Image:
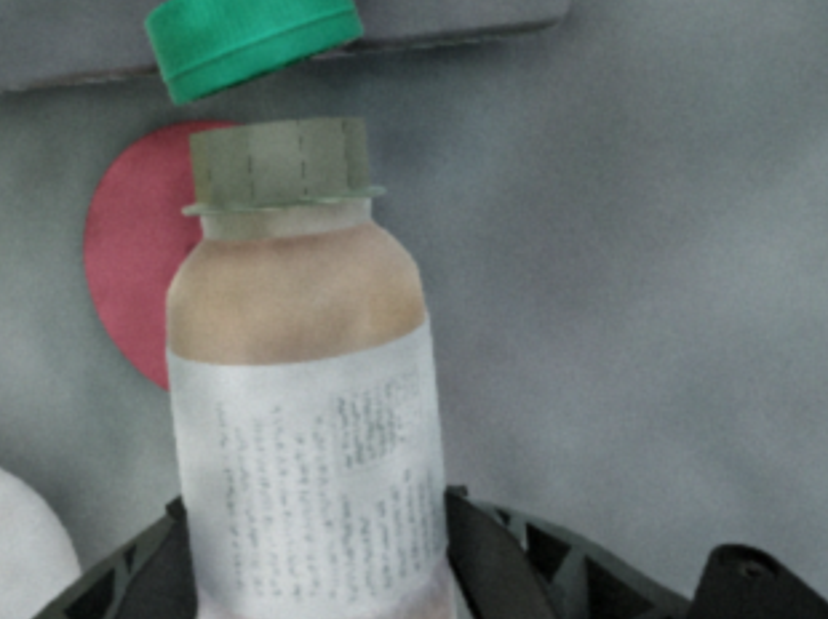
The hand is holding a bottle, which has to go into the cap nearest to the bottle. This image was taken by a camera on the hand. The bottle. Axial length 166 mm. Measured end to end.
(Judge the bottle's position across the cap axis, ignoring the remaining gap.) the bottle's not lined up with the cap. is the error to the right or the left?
to the left
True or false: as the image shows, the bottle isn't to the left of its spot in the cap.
False
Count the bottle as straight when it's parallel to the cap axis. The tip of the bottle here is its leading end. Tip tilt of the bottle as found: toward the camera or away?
As found, the tip is tilted 7° away from the camera.
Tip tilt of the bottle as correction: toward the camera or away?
As correction, the tip should be tilted 7° toward the camera.
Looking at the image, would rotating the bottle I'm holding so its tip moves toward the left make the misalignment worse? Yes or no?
No
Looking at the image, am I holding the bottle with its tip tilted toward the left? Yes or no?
No
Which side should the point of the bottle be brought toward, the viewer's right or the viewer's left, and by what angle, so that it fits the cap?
The viewer's left, 15°
